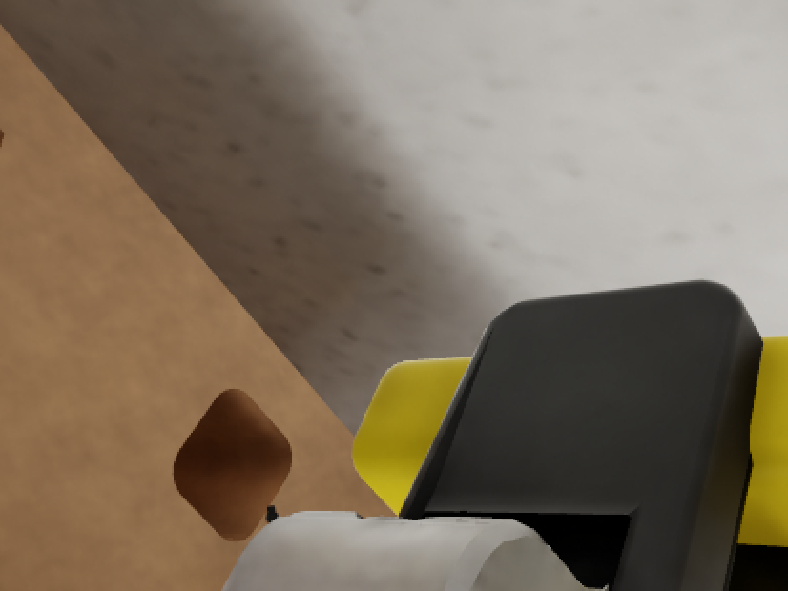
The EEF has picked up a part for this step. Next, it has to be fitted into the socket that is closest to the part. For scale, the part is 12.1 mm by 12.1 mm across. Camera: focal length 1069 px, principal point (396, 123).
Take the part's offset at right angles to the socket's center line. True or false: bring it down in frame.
True
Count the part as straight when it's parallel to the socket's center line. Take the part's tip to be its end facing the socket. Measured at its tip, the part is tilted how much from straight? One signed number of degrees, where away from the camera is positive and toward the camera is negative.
-5°
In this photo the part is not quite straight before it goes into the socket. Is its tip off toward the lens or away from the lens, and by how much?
Toward the lens, 5°
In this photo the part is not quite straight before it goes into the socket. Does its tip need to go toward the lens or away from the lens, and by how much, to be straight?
Away from the lens, 5°
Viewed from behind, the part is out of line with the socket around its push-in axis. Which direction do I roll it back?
Clockwise
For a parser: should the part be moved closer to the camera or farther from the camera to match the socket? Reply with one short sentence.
It should be moved farther from the camera.
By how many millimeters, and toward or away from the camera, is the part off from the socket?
8 mm toward the camera.
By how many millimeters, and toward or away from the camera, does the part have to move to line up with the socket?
8 mm away from the camera.
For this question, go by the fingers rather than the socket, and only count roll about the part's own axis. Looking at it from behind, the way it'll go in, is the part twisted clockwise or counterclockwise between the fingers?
counterclockwise
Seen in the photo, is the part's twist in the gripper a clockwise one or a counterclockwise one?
It's a counterclockwise twist.
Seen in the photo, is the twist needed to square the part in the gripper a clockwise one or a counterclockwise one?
It's a clockwise twist.
